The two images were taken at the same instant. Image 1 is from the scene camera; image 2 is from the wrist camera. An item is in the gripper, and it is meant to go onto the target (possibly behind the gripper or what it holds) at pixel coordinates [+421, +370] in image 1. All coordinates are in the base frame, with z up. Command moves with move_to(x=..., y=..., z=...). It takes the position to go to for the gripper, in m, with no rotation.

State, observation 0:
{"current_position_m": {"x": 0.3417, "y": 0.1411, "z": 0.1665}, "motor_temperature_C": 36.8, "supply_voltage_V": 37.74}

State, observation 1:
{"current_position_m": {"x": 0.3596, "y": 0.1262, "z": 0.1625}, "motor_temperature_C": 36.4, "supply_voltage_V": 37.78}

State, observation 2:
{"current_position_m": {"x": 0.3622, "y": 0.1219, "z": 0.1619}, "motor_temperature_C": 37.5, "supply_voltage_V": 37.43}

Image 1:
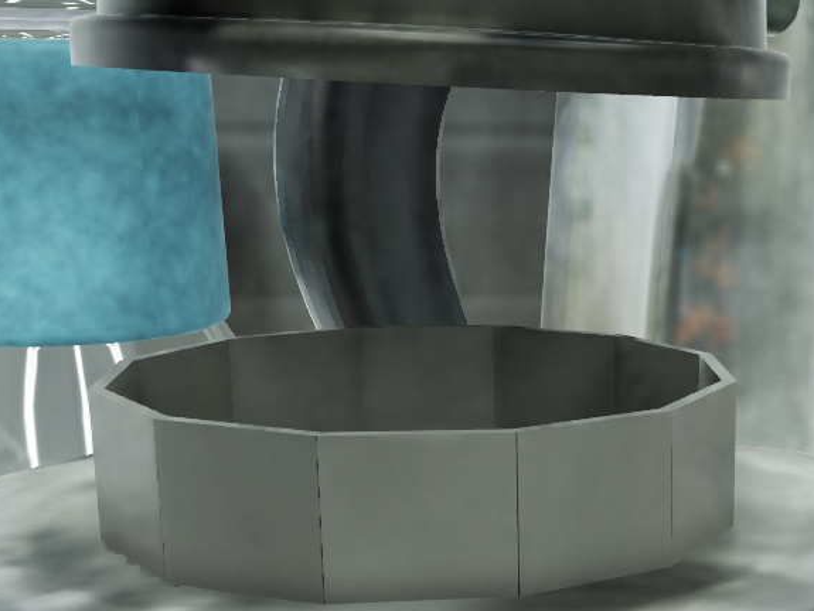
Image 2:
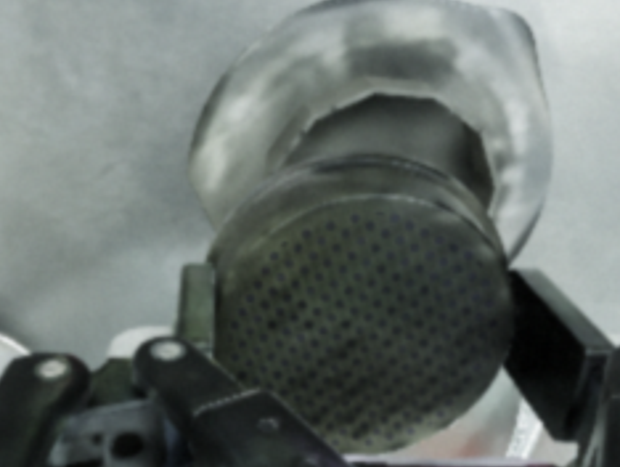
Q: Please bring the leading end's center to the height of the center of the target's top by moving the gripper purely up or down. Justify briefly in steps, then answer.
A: Now at {"x": 0.3622, "y": 0.1219, "z": 0.1619}
Move by {"x": 0.0000, "y": 0.0000, "z": -0.0273}
x: 0.3622 + 0.0000 = 0.3622
y: 0.1219 + 0.0000 = 0.1219
z: 0.1619 - 0.0273 = 0.1346
Final answer: move_to(x=0.3622, y=0.1219, z=0.1346)
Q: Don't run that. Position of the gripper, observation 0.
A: {"x": 0.3417, "y": 0.1411, "z": 0.1665}
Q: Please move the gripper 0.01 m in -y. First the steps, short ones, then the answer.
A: Now at {"x": 0.3622, "y": 0.1219, "z": 0.1619}
Move by {"x": 0.0000, "y": -0.0100, "z": 0.0000}
x: 0.3622 + 0.0000 = 0.3622
y: 0.1219 - 0.0100 = 0.1119
z: 0.1619 + 0.0000 = 0.1619
Final answer: move_to(x=0.3622, y=0.1119, z=0.1619)
